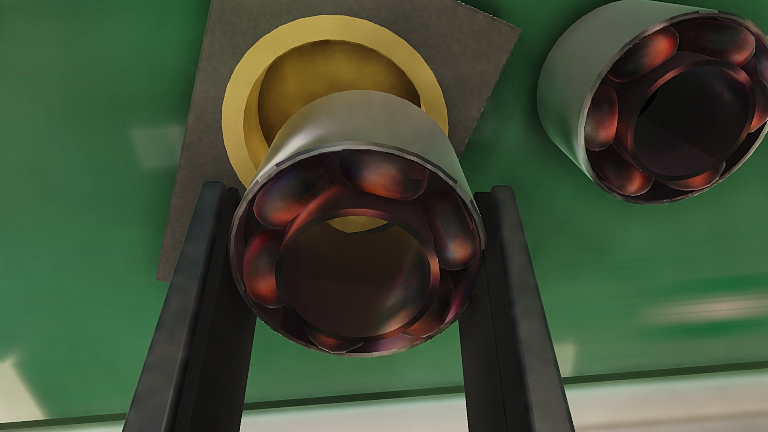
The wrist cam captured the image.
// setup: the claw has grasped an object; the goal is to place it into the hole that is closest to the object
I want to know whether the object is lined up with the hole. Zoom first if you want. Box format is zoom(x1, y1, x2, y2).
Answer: zoom(170, 0, 600, 430)
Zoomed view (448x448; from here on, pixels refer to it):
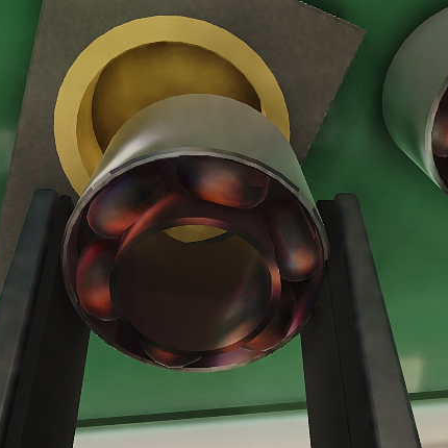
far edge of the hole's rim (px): (165,225)

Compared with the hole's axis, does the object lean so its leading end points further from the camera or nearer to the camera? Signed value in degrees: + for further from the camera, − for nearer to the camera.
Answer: -0.6

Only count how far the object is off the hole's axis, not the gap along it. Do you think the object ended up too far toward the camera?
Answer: No

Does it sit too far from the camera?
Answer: Yes.
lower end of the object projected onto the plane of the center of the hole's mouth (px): (201,169)
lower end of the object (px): (200,193)
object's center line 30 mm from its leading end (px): (196,268)
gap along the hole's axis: 14.4 mm
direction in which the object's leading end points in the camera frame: [-0.02, -0.48, 0.88]
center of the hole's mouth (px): (173,141)

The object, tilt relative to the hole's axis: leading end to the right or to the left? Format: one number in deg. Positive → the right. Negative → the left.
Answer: 0.3
